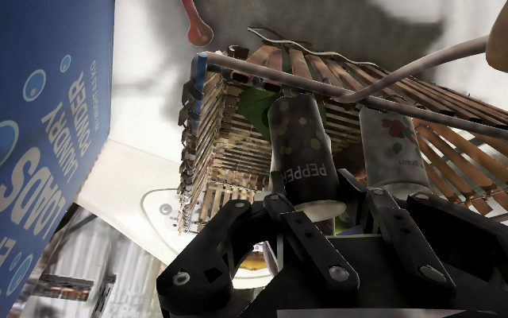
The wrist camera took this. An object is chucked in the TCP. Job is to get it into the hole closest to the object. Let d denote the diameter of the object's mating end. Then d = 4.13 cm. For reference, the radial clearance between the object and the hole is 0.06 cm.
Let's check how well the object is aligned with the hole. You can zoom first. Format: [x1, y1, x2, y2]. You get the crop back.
[200, 60, 420, 280]
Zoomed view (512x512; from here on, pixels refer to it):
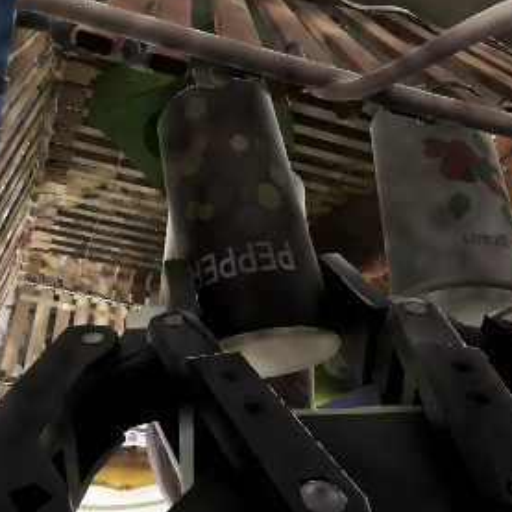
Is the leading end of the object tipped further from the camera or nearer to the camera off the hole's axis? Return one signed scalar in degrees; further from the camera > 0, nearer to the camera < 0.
-3
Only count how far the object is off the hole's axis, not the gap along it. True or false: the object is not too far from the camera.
True
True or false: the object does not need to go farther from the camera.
False
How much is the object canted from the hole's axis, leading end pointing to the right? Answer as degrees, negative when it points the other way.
-12
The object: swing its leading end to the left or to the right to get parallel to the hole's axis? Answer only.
Right
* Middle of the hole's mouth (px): (194, 137)
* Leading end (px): (213, 116)
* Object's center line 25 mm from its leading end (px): (225, 172)
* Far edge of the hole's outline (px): (192, 170)
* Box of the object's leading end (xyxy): [158, 75, 269, 151]
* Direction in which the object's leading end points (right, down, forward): [-0.09, -0.86, 0.50]
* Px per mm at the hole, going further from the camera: 1.7
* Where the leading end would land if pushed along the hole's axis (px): (214, 98)
